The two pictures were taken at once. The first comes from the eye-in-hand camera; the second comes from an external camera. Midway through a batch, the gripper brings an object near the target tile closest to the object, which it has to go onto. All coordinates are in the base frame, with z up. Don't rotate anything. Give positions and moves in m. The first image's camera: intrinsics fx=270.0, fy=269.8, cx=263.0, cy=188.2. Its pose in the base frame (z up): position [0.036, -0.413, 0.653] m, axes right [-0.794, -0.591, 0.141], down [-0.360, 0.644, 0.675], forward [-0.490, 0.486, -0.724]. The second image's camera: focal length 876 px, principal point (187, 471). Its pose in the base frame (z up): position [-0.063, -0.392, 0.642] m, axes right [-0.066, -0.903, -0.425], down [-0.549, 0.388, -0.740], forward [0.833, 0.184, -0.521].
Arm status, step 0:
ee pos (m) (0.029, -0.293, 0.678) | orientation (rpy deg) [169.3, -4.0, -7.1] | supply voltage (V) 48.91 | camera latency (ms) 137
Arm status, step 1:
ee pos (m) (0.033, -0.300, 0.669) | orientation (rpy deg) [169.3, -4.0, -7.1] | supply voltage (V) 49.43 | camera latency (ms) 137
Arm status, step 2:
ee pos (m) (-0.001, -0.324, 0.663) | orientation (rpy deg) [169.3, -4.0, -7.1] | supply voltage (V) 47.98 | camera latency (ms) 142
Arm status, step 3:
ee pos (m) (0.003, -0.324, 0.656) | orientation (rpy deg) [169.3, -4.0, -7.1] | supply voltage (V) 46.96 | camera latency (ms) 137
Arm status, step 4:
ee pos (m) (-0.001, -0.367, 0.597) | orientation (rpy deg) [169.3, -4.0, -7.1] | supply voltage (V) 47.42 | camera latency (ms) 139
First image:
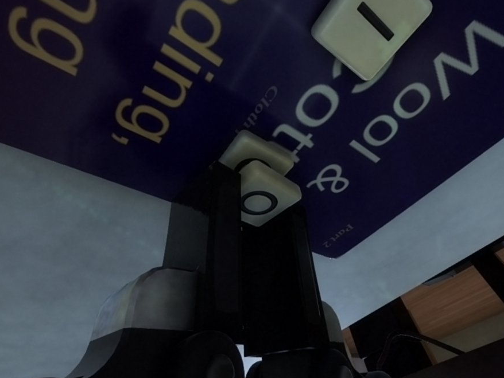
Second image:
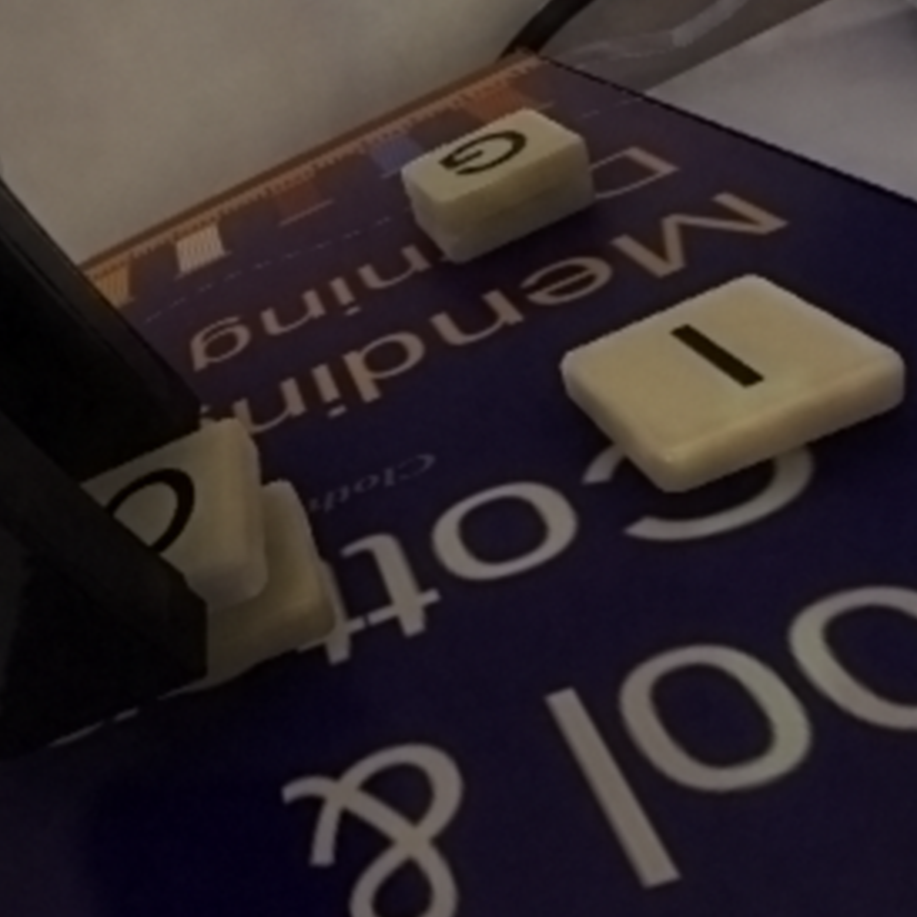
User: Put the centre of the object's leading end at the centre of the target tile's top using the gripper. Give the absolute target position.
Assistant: (0.001, -0.369, 0.592)
